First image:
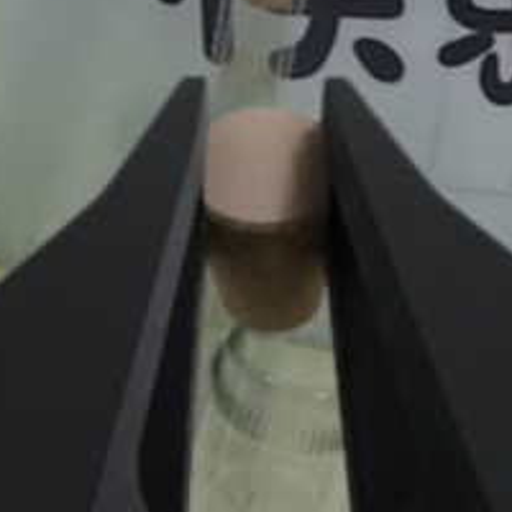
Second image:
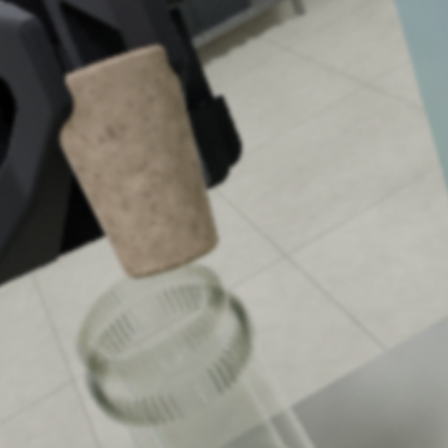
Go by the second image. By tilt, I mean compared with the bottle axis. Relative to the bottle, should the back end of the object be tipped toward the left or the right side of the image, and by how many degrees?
Toward the left side, 8 degrees
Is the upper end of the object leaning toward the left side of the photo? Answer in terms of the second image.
No
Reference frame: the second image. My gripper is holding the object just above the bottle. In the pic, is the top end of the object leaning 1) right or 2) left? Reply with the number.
1
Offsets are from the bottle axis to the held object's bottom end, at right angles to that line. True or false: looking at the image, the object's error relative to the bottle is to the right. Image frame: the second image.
True
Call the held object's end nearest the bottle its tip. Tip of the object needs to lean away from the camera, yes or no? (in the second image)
Yes
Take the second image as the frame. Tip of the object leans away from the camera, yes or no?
No
